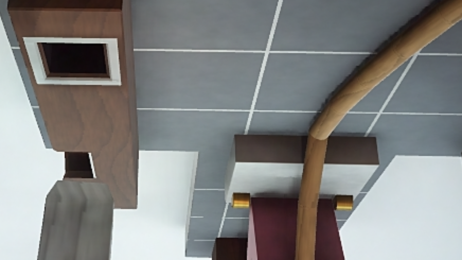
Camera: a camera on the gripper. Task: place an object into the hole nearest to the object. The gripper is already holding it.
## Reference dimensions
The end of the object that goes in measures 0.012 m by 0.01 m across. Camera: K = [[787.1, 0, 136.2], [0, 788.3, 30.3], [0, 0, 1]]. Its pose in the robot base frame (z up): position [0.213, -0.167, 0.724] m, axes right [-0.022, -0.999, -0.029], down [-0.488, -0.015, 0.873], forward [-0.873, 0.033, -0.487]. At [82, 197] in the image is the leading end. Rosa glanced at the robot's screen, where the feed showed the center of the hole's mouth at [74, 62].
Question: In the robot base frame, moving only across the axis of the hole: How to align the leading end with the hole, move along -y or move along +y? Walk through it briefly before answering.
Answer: Move right ≈ -2.8 mm, along [-0.11, -0.99, 0.00]
Move to the far side ≈ 4.7 mm, along [-0.99, 0.11, 0.00]
y: -2.8 × -0.99 + 4.7 × 0.11 = 3.3 mm
Final answer: +y
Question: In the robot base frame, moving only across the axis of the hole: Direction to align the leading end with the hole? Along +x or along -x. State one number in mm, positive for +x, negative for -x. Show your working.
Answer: Move right ≈ -2.8 mm, along [-0.11, -0.99, 0.00]
Move to the far side ≈ 4.7 mm, along [-0.99, 0.11, 0.00]
x: -2.8 × -0.11 + 4.7 × -0.99 = -4.3 mm
Final answer: -4.3
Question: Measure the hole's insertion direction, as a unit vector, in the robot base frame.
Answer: [0.00, 0.00, -1.00]
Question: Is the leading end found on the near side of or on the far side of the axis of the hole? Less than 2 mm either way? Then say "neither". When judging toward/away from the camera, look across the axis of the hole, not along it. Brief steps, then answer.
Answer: Leading end at [82, 197], hole at [74, 62]
Gap along the axis ≈ 25.4 mm
Pushed straight in, it lands at [91, 51]
Its miss has a component of 12.4 px to the near side
Scale that way ≈ 2.64 px/mm
Offset = 12.4 / 2.64 = 4.7 mm
Final answer: near side
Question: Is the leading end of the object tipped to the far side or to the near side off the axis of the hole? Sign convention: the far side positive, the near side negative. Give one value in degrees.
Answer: 11
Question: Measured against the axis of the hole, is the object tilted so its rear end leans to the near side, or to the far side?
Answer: near side
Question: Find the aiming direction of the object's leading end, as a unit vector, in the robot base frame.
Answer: [-0.19, -0.02, -0.98]
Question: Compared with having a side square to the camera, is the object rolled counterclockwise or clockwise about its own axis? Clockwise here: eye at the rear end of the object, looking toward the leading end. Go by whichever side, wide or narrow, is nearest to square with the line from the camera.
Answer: counterclockwise
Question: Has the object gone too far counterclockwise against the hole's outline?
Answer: No
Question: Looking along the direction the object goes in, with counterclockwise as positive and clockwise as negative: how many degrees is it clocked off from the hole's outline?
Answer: -3°
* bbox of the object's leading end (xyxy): [53, 178, 111, 214]
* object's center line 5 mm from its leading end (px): [79, 226]
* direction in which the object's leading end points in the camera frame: [0.05, -0.76, 0.64]
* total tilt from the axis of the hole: 11°
